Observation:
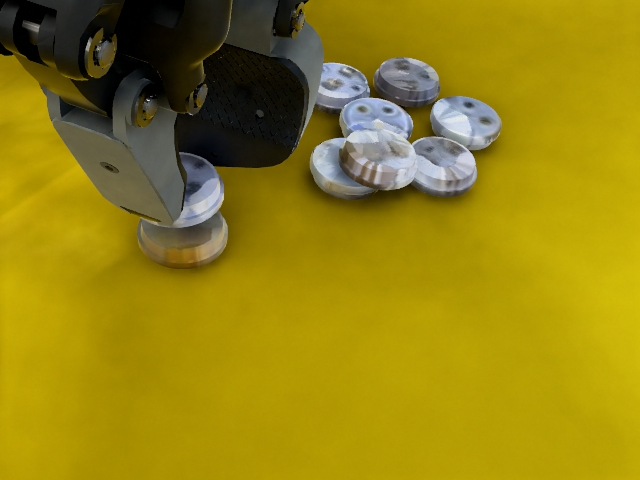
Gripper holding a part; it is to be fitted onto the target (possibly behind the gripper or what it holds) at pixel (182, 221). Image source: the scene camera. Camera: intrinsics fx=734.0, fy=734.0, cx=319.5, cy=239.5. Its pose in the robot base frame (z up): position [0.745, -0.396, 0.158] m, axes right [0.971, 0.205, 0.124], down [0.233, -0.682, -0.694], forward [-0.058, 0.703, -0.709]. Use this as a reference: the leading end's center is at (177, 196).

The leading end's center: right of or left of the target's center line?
left

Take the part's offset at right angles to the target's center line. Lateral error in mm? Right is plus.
-1.5 mm

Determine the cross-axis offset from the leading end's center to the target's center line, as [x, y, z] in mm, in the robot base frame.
[1.7, -0.2, 0.0]

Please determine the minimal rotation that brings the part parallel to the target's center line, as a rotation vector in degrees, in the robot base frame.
[-1, 2, 0]

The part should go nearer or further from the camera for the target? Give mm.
Nearer, 0.8 mm.

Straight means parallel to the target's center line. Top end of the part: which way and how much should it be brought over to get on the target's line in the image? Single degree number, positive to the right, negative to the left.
2.2°

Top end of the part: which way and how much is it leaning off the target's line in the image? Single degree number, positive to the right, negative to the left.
-2.2°

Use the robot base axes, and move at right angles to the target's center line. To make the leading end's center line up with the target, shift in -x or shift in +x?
+x

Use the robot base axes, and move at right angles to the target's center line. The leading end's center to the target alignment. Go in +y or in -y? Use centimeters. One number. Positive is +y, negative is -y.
-0.02

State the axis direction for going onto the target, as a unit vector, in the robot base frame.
[0.00, 0.00, -1.00]

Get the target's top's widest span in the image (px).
82 px

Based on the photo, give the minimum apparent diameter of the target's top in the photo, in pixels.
56 px

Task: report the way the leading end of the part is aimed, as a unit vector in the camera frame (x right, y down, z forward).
[-0.09, 0.70, 0.71]

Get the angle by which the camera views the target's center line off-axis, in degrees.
45.4°

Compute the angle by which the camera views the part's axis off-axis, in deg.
47.6°

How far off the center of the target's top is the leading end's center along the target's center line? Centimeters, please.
0.90 cm

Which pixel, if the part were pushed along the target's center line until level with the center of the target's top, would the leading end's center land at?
(177, 219)
